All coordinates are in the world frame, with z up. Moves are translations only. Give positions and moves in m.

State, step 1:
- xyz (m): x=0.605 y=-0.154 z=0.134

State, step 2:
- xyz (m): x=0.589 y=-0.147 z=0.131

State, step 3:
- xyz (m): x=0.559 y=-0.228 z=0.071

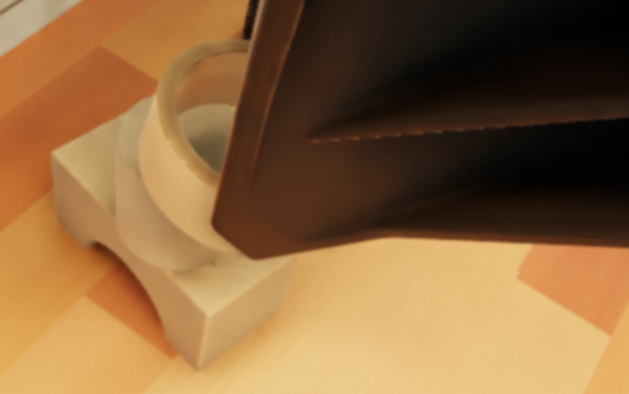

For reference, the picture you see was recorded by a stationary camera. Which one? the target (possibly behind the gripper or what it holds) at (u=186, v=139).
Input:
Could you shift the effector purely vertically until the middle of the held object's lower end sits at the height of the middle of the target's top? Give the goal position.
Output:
x=0.559 y=-0.228 z=0.064

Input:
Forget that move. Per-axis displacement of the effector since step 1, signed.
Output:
x=-0.046 y=-0.074 z=-0.063
